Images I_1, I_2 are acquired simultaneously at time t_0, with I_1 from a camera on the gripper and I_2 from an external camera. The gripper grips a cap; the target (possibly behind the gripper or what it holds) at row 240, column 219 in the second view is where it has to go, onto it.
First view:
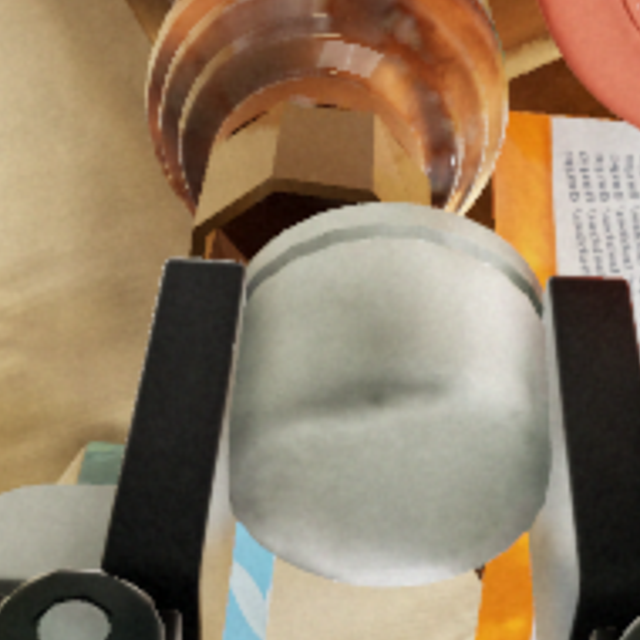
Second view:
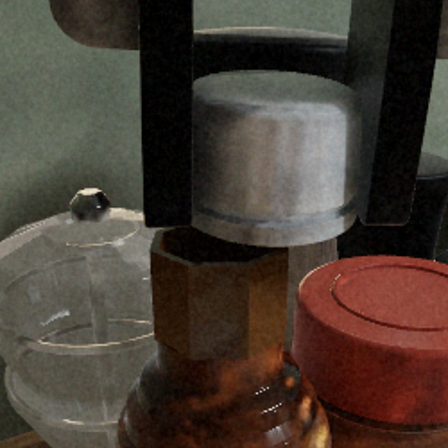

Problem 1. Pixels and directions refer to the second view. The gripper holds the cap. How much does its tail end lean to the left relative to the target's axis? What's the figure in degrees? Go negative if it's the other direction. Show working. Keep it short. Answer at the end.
Leading end at [267, 205]
20 mm back along its center line: [275, 88]
If it were straight, that would be at [271, 85]
The difference has a component of 3.1 px to the right
At about 6.47 px/mm, that's 3.1 / 6.47 = 0.5 mm
Its tail end leans asin(0.5 / 20) = 1° that way, so its leading end points to the left
=> -1

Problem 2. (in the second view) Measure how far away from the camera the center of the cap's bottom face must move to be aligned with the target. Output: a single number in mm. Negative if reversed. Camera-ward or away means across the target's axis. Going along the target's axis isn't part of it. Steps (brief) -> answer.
The second view: leading end at [267, 205], target at [219, 240]
The first view: leading end at [389, 330], target at [306, 287]
Let g be the gap along the axis, d the offset away from the second view's camera, and s the offset to the right in the second view
s ≈ 7.9 mm
In the second view it looks 5.7 mm out along the axis: 0.94 g + 0.35 d - 0.01 s = 5.7
In the first view it looks 3.1 mm out along the axis: 0.53 g - 0.85 d + 0.05 s = 3.1
Solving: g = 6.0 mm, d = 0.5 mm
=> -0.5

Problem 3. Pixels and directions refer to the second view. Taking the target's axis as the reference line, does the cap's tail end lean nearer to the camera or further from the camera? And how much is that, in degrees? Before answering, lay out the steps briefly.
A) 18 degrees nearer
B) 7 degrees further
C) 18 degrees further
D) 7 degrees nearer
If it were straight, the cap would be seen about 73° from end-on
It's seen about 66° from end-on
Its tail end leans 73 - 66 = 7° nearer to the camera, so its leading end points further from the camera
=> D
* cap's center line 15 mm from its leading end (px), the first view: [387, 446]
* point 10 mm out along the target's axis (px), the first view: [300, 346]
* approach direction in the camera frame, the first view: [0.01, -0.45, 0.90]
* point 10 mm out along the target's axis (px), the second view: [219, 182]
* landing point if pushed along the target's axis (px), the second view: [266, 239]
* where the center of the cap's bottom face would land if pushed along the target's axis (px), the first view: [389, 295]
